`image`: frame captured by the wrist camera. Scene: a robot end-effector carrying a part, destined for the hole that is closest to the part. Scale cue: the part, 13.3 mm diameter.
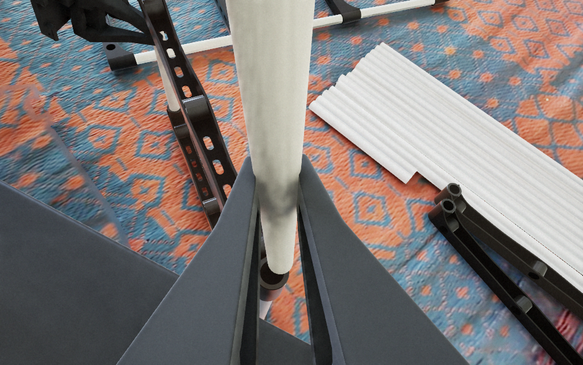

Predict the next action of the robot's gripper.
Swing the part's tail end 5° right and 3° farther from the camera, pivoting on its lower end. Move the part 2.5 mm left and 2.7 mm closer to the camera. Then guide it straight in.
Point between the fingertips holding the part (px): [276, 167]
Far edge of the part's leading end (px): [284, 249]
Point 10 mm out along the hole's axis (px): [273, 267]
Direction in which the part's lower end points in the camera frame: [-0.02, 0.45, 0.89]
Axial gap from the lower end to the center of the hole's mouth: 15.5 mm
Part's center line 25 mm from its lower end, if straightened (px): [285, 246]
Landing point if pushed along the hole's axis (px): [277, 269]
